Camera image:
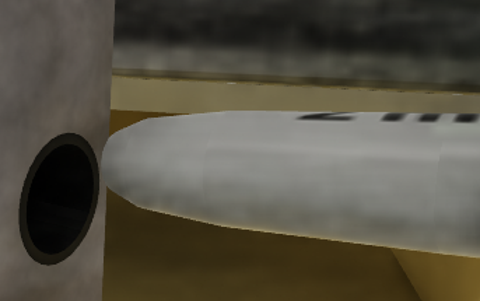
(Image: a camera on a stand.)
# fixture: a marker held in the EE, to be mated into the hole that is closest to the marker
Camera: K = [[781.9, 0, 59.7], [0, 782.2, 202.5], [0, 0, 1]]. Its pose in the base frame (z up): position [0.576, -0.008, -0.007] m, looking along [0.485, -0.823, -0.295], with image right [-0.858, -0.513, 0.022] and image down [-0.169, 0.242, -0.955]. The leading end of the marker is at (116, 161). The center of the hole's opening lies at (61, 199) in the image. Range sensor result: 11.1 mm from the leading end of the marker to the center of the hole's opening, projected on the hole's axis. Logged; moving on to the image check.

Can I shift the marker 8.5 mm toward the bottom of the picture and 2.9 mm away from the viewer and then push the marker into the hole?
Not yet. Swing the marker's back end 5.7° toward the bottom of the picture, pivoting on its leading end. Then make that move, and slide it straight in.
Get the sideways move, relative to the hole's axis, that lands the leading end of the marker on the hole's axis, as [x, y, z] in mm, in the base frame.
[0.0, -0.1, -9.0]
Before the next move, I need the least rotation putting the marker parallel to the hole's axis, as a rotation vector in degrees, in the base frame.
[0, -6, 0]
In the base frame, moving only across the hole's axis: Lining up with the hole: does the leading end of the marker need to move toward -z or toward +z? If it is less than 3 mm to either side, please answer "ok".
-z
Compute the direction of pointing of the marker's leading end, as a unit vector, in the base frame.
[0.99, -0.07, -0.10]
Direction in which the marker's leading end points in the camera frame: [-0.82, -0.09, 0.57]
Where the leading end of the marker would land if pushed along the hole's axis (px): (62, 151)
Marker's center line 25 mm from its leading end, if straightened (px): (255, 187)
